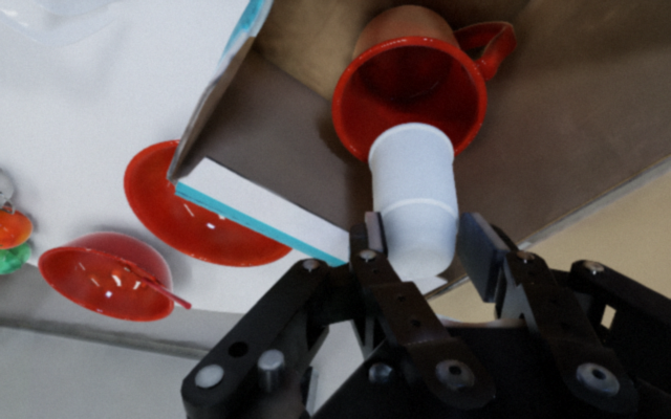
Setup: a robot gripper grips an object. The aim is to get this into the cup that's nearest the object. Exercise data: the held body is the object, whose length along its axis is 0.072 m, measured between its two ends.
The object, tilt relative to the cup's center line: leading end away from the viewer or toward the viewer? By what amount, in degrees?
Toward, 2 degrees

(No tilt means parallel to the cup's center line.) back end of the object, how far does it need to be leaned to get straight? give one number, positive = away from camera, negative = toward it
-2°

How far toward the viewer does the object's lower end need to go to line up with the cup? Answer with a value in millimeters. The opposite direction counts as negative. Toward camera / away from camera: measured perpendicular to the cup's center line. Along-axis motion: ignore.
+7.2

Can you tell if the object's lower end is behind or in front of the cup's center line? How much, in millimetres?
Behind, 7.2 mm
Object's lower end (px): (410, 156)
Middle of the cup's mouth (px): (406, 115)
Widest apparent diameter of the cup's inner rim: 143 px
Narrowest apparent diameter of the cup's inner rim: 122 px
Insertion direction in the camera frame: [0.11, -0.71, 0.70]
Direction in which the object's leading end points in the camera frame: [0.08, -0.73, 0.68]
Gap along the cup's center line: 30.9 mm
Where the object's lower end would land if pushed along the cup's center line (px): (408, 125)
